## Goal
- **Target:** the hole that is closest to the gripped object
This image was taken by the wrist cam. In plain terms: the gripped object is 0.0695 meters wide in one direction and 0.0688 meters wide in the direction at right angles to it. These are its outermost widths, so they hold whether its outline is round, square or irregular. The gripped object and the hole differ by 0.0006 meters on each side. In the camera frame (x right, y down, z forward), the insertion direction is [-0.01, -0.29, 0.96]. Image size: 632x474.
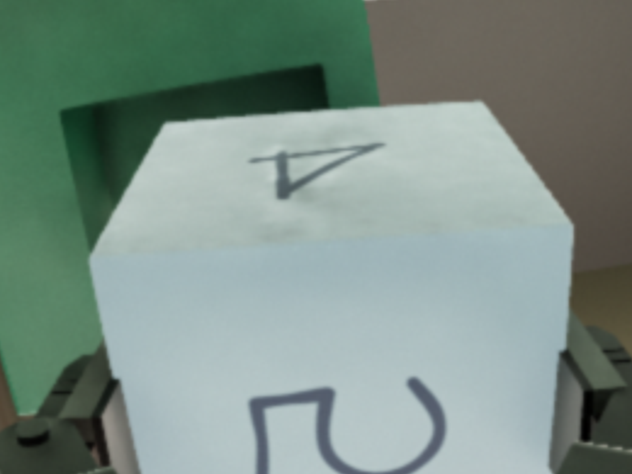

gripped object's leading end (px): [333, 255]
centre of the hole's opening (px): [211, 214]
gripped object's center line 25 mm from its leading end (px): [336, 306]
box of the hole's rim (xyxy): [58, 63, 361, 352]
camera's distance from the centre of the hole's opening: 23.0 cm
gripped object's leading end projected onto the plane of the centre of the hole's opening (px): [330, 219]
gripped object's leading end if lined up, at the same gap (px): [195, 250]
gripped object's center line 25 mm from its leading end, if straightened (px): [336, 291]

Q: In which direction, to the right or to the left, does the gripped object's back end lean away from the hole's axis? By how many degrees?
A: 0°

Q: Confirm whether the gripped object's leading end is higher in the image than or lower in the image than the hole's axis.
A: lower

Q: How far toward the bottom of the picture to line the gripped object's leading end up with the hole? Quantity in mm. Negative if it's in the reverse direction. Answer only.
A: -1

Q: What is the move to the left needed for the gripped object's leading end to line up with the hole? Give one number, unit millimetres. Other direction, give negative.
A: 32

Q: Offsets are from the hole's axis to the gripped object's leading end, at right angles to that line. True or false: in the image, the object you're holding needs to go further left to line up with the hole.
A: True

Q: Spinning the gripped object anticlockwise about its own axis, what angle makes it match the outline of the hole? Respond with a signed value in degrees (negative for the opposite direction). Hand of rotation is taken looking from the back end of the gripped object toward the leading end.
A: 5

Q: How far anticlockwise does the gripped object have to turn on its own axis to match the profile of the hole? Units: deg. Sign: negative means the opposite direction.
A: 5

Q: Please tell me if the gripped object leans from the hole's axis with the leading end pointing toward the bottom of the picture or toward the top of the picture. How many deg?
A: 7° up

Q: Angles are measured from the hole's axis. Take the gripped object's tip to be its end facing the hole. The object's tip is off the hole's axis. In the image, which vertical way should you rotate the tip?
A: Down
